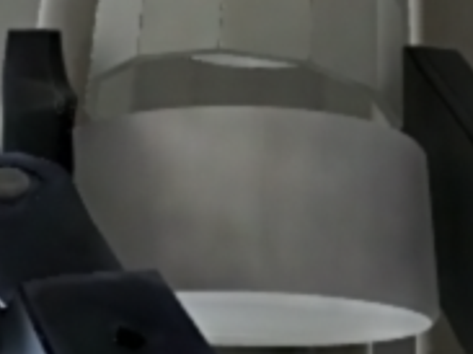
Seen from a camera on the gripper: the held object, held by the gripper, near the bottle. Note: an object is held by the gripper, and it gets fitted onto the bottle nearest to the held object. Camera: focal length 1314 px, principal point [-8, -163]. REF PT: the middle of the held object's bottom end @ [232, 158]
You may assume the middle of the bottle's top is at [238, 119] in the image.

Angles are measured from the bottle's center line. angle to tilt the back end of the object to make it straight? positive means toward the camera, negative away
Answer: +6.3°
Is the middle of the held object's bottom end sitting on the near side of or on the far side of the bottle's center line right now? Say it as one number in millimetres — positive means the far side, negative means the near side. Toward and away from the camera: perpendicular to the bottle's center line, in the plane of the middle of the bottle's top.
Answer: -0.1
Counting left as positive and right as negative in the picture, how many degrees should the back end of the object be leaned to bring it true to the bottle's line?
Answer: 5.7°
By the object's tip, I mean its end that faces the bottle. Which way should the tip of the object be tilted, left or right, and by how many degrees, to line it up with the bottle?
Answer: Right, 5.7 degrees
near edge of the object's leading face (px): [237, 104]
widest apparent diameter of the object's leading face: 378 px
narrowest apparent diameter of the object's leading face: 95 px
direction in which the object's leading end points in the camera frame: [0.05, -0.88, 0.46]
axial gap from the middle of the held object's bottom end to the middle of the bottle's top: 5.0 mm
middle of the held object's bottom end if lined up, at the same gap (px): [235, 158]
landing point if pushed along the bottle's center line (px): [234, 118]
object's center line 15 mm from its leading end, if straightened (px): [224, 284]
